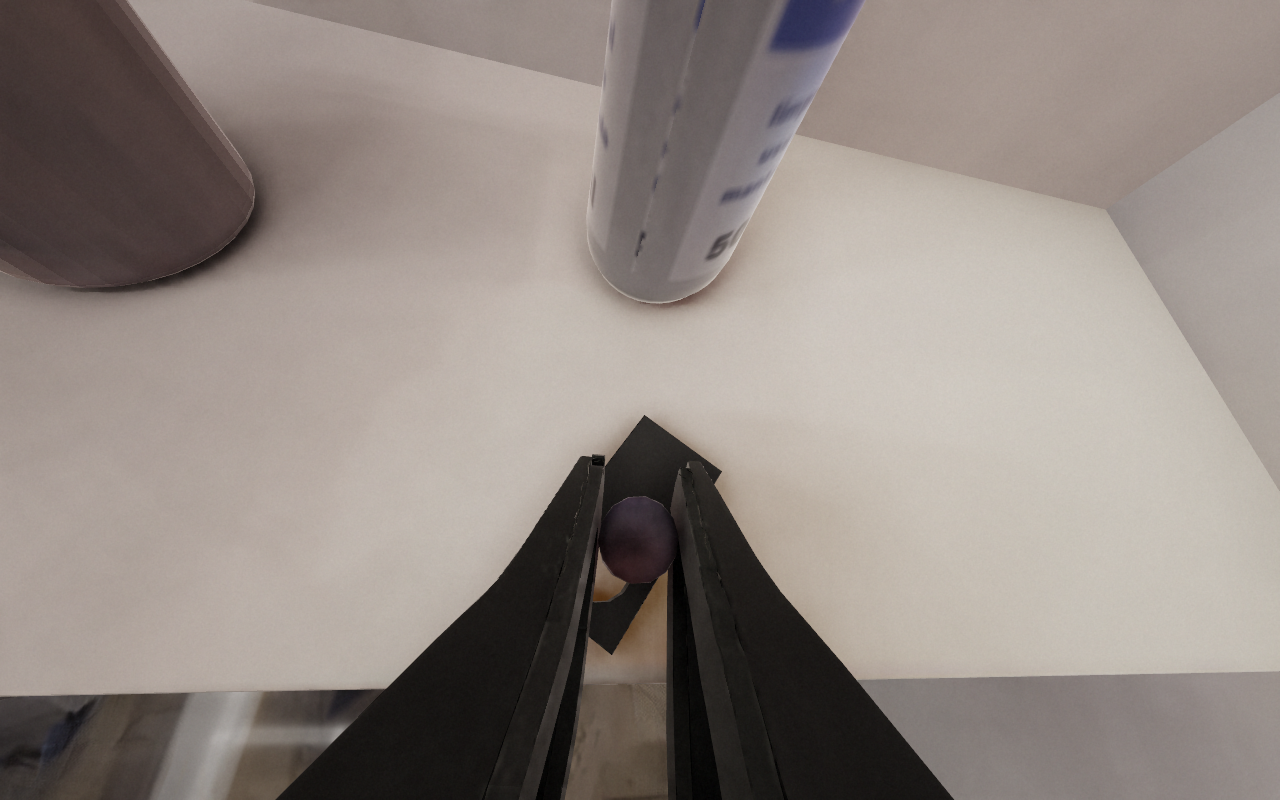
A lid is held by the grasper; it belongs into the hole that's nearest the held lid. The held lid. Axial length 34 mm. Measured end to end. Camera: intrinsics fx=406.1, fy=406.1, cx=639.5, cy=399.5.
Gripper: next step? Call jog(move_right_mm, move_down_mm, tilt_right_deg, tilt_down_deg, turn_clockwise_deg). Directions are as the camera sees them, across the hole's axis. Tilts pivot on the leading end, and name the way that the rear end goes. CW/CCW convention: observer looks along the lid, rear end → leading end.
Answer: jog(-6.5, 4.0, 8, -2, 0)
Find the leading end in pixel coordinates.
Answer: (631,545)
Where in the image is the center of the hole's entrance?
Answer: (601,563)
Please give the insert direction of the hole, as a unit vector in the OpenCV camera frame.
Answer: [-0.20, 0.40, 0.89]
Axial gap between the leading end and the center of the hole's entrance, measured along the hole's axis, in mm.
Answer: Hard to tell from nearly end-on: roughly 0 to 13 mm. A side view would settle it.
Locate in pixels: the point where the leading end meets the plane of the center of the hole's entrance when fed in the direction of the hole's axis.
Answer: (626,547)
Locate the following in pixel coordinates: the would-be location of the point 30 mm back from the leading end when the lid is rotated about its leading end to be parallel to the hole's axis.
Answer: (660,532)
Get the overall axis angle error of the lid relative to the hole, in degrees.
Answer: 8°
